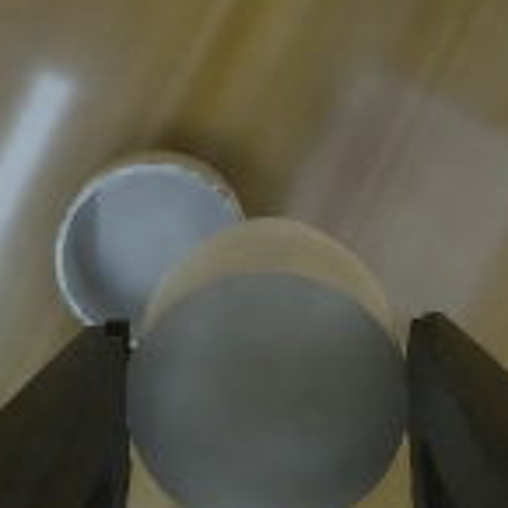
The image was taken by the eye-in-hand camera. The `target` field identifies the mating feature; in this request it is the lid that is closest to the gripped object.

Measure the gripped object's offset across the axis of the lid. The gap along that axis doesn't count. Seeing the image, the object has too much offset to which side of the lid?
The right

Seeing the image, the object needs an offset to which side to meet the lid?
The left

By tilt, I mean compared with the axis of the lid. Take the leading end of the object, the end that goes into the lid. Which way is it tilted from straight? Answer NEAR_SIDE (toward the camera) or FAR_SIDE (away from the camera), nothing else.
NEAR_SIDE

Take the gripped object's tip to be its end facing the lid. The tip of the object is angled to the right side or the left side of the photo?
It is angled to the right side.

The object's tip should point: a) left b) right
a
